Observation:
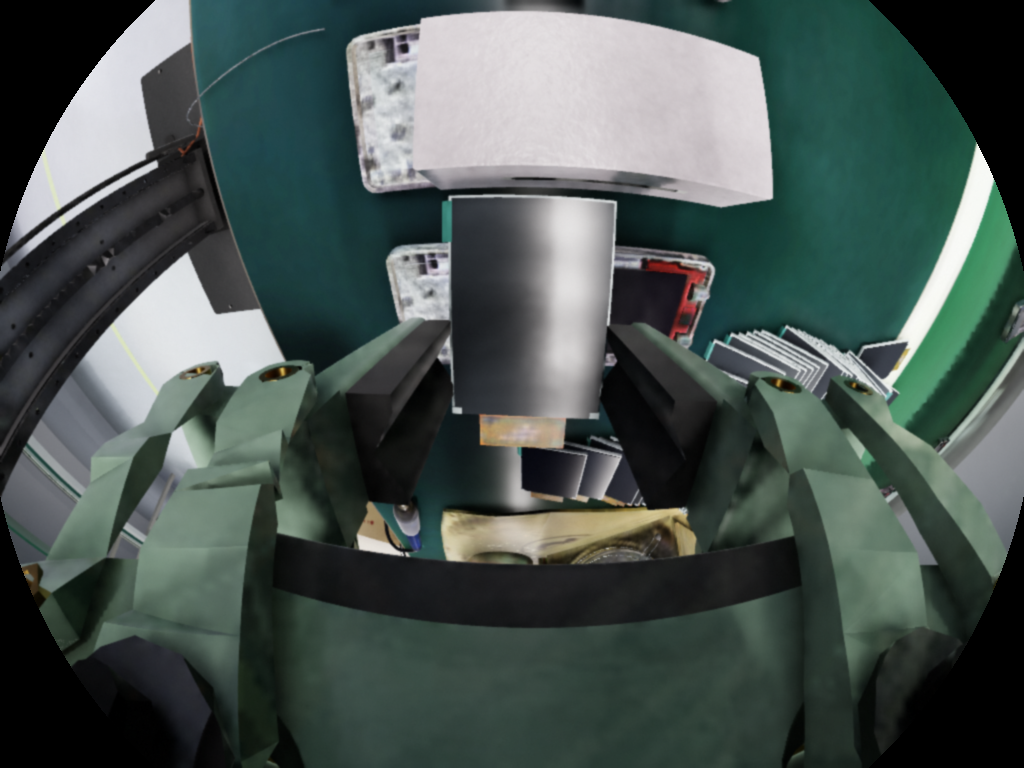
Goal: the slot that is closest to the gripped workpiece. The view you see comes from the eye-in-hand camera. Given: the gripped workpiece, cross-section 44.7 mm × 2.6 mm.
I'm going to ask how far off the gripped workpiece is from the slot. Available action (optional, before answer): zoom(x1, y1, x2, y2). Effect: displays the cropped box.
zoom(290, 110, 770, 590)
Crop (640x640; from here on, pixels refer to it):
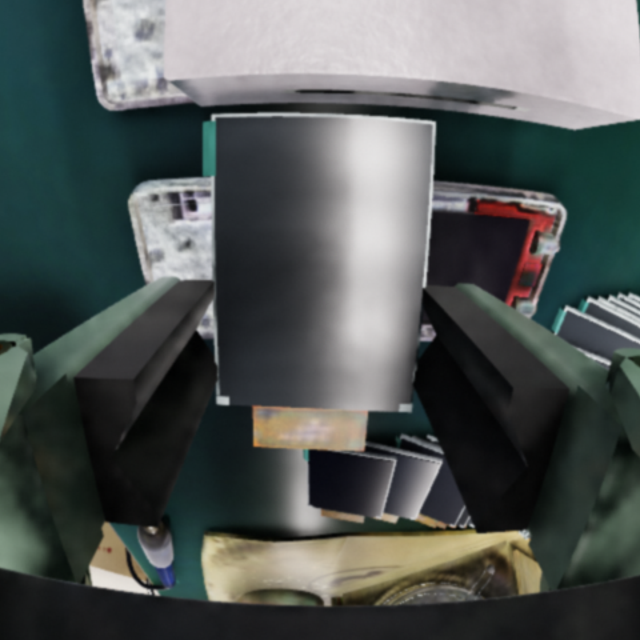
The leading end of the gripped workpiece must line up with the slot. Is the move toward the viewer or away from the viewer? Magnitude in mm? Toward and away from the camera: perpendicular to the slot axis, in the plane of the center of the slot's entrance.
away, 3.6 mm
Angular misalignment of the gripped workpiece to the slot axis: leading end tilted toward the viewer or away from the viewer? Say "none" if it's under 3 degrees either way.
none
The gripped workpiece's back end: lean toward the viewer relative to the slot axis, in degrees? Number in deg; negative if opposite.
-1
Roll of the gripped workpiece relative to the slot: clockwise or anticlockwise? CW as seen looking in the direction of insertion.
anticlockwise
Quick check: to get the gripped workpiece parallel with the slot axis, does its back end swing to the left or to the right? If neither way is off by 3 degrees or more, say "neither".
neither
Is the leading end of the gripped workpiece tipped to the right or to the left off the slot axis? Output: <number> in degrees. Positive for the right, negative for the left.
1
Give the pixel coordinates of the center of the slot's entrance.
x=410, y=95
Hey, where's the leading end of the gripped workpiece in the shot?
x=318, y=112
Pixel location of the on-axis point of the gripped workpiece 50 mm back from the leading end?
x=314, y=360
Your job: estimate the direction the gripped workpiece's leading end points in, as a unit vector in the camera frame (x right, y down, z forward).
[0.01, -0.93, -0.36]
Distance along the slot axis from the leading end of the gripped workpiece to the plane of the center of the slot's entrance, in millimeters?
4.6 mm
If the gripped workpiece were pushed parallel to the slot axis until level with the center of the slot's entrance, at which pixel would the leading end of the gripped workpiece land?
x=318, y=89
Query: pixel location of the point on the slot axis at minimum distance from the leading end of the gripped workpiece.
x=410, y=117
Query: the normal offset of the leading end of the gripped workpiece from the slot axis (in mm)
17.9 mm
